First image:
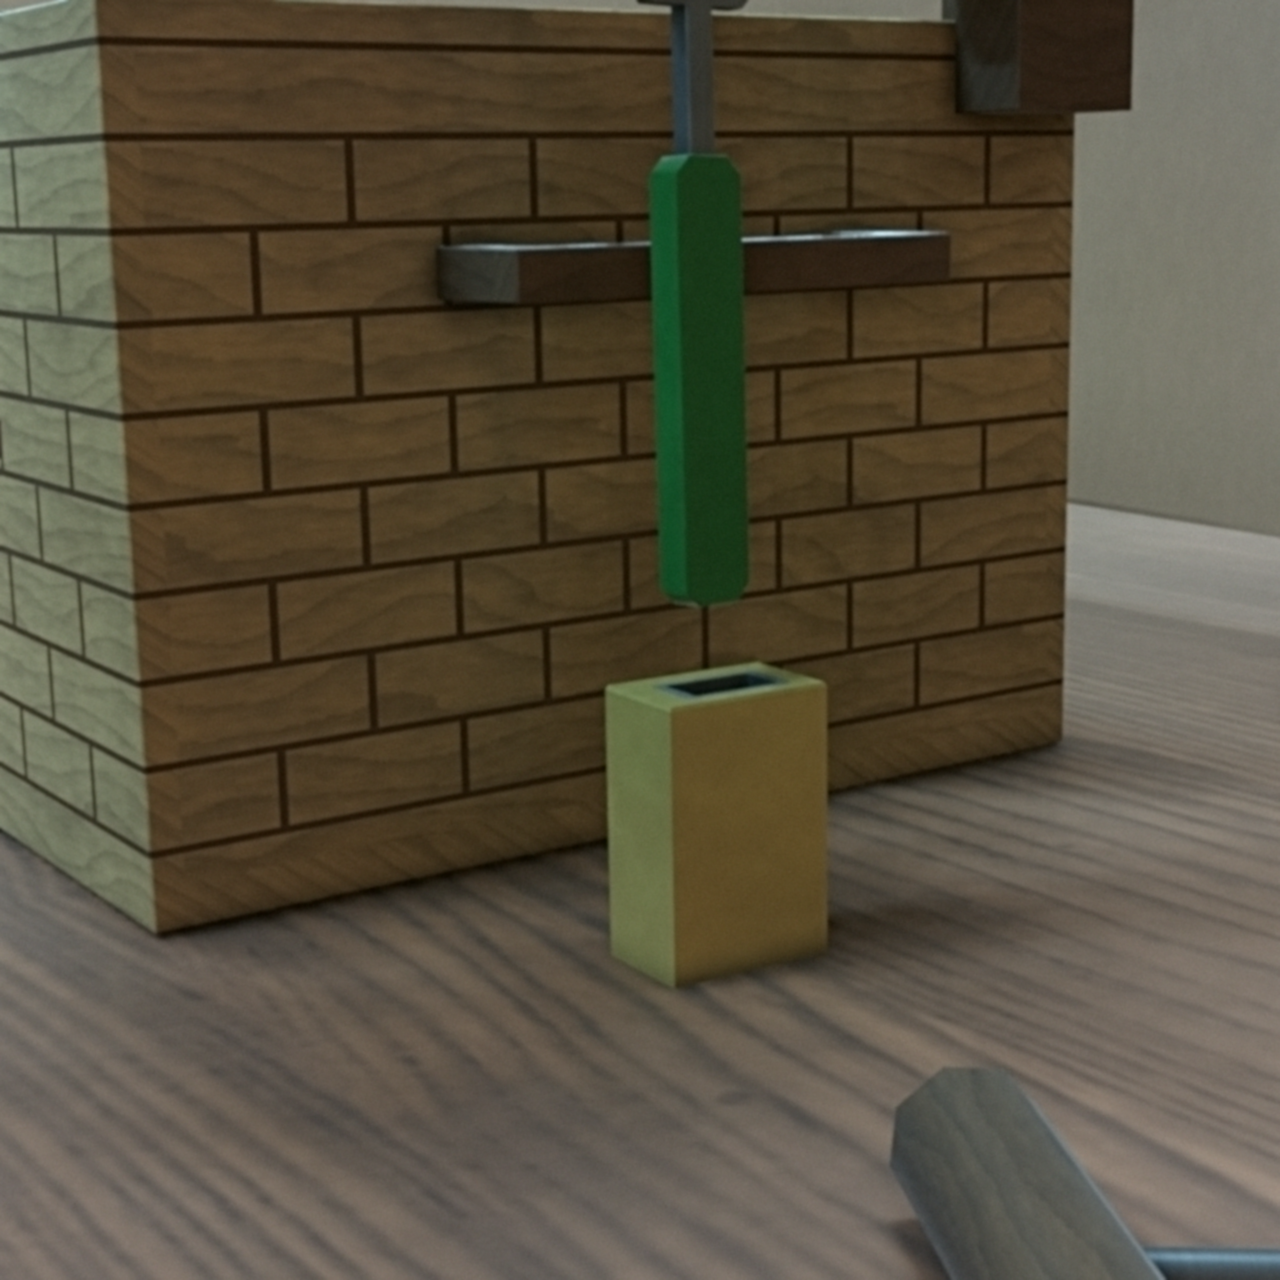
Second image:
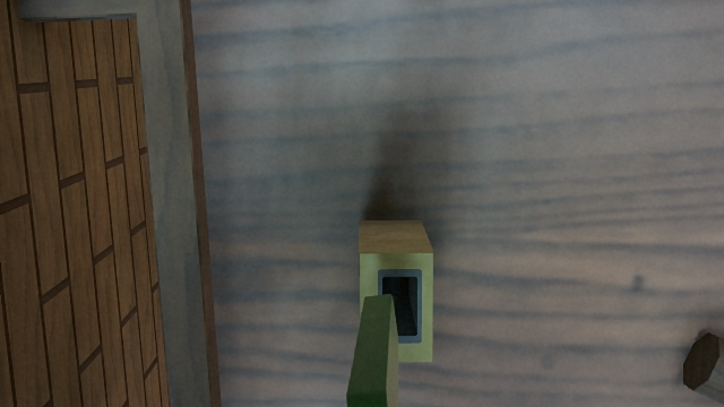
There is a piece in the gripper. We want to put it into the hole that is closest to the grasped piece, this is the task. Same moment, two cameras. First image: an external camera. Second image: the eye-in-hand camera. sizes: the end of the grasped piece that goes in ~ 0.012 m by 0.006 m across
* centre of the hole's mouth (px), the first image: (721, 684)
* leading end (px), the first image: (705, 602)
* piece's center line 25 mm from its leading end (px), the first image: (701, 425)
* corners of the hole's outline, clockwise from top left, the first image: (664, 686), (746, 673), (779, 682), (695, 696)
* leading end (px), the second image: (381, 319)
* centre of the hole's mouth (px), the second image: (399, 306)
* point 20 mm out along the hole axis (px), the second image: (404, 333)
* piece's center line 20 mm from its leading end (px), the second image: (379, 347)
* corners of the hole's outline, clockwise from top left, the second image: (382, 276), (417, 276), (417, 335), (382, 336)
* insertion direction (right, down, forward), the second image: [0.00, -0.16, 0.99]
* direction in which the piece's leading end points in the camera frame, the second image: [0.05, -0.14, 0.99]
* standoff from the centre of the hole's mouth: 11.0 mm
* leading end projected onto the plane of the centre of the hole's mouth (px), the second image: (380, 305)
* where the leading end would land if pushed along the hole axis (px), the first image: (706, 678)
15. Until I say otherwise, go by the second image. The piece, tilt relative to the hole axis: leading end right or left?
right
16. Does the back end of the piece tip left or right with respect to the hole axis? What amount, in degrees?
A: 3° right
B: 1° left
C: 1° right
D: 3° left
D
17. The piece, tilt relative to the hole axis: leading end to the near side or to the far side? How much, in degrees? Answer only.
2° to the far side
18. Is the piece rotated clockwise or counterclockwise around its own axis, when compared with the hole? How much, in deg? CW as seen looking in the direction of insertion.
7° counterclockwise
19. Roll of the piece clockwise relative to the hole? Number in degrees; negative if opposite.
-7
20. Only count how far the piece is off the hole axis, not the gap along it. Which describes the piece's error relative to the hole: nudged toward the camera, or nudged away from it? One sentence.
It's nudged toward the camera.
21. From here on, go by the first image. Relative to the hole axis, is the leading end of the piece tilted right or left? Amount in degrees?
1° right
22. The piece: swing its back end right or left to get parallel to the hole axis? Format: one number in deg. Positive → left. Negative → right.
-1
